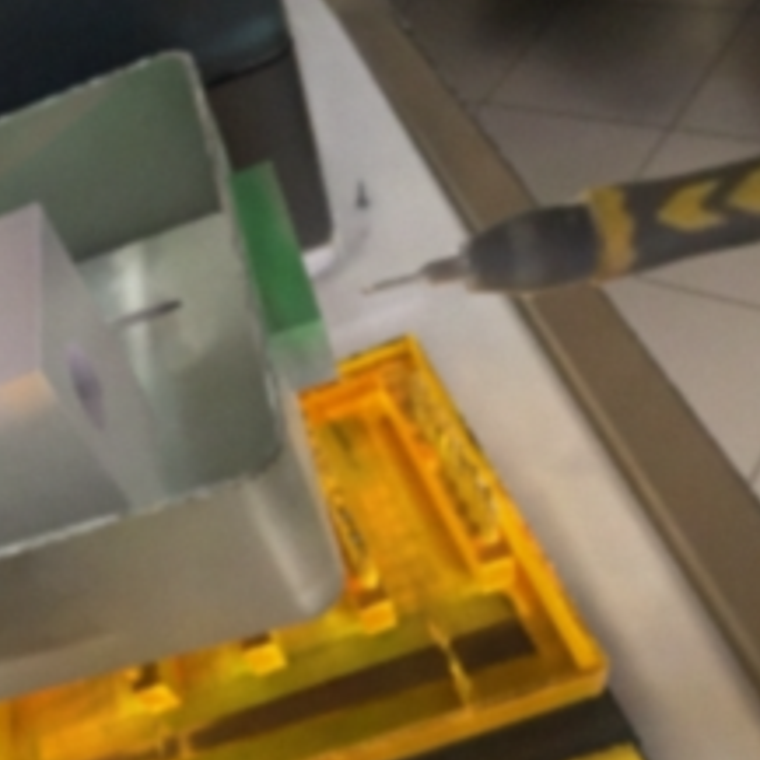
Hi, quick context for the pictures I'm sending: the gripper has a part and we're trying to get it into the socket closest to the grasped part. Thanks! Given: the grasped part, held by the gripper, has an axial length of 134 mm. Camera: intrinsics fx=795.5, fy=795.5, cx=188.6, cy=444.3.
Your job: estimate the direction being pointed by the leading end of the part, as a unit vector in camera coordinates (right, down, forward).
[-0.96, 0.18, 0.20]
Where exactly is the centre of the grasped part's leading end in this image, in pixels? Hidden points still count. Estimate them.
(362, 290)
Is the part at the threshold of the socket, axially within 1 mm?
no
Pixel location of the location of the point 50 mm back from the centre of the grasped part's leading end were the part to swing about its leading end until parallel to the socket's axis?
(668, 181)
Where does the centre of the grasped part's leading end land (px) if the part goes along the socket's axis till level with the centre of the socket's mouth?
(89, 388)
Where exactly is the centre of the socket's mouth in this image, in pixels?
(88, 388)
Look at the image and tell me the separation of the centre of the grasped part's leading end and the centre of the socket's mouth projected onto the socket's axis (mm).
50.2 mm
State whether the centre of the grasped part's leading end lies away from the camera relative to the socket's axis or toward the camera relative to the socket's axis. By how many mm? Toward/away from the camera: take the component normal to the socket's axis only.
Can't tell exactly from this view: probably between 1.0 mm toward and 10.0 mm away. I'd look again from closer, or from another side.
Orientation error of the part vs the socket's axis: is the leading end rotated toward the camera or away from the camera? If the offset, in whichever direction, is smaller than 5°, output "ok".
ok
